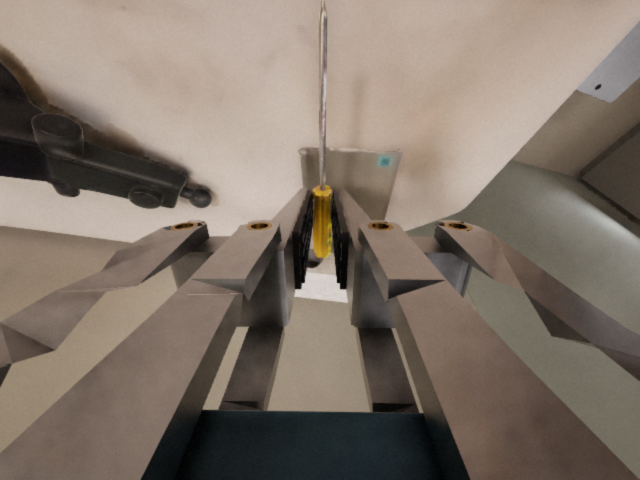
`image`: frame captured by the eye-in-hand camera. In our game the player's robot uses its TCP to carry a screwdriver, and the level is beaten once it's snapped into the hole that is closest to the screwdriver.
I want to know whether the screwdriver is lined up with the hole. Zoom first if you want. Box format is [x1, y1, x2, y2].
[270, 170, 370, 270]
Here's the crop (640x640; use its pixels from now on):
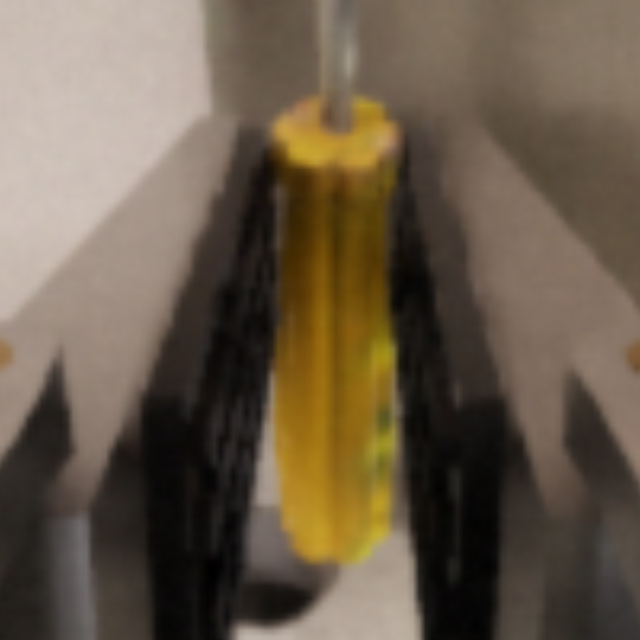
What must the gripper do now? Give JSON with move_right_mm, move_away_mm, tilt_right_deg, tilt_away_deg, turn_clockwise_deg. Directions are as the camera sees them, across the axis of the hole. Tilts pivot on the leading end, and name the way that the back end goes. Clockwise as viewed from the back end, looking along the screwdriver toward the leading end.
{"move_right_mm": -9.4, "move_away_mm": -1.1, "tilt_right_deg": 0, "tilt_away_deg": 1, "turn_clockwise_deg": 0}
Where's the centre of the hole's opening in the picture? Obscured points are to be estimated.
[258, 562]
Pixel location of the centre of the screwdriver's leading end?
[336, 532]
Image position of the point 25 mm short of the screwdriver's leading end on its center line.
[336, 384]
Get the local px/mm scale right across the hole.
8.4
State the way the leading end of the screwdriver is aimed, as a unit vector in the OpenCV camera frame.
[0.01, 0.66, 0.75]
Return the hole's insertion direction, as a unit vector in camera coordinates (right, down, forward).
[0.01, 0.68, 0.74]
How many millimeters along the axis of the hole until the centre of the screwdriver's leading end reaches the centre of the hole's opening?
3.8 mm
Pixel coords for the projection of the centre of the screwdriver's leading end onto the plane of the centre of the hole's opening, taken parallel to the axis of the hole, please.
[336, 552]
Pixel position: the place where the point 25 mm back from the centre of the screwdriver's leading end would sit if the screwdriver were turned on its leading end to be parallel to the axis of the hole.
[336, 380]
